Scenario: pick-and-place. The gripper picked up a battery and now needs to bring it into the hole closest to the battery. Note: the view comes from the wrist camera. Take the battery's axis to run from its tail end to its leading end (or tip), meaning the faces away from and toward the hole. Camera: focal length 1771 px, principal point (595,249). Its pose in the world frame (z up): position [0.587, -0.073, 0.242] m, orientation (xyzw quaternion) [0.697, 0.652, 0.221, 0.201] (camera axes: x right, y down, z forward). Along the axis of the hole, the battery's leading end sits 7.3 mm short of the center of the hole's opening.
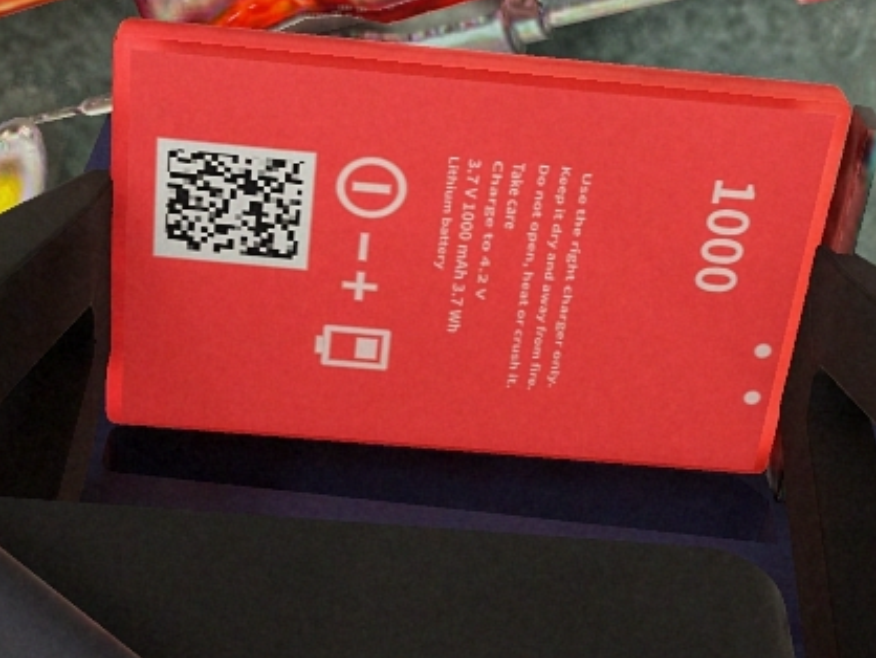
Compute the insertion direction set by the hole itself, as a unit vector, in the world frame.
[0.98, -0.21, 0.00]
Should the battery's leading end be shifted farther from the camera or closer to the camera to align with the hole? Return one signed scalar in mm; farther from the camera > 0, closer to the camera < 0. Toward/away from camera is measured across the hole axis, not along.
4.1
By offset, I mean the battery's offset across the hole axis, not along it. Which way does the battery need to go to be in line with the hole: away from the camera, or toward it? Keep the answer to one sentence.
It needs to go away from the camera.
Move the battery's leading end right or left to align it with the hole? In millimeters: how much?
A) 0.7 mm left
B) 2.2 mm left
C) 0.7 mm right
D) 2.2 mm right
A
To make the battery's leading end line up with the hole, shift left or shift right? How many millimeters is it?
0.7 mm left
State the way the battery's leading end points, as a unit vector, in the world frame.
[0.98, -0.20, 0.10]
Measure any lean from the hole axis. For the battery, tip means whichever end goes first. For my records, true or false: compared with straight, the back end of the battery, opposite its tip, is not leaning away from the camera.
False
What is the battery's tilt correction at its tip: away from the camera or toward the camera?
The tip needs 6° away from the camera.
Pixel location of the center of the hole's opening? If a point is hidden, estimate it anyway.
(446,475)
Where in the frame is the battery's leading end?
(457,449)
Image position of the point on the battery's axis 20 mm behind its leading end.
(478,279)
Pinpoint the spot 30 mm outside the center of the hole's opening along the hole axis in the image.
(480,243)
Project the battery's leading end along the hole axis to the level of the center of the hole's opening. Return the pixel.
(449,502)
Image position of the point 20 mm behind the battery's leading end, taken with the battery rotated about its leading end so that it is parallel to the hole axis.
(480,291)
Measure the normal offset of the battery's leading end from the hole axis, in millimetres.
4.2
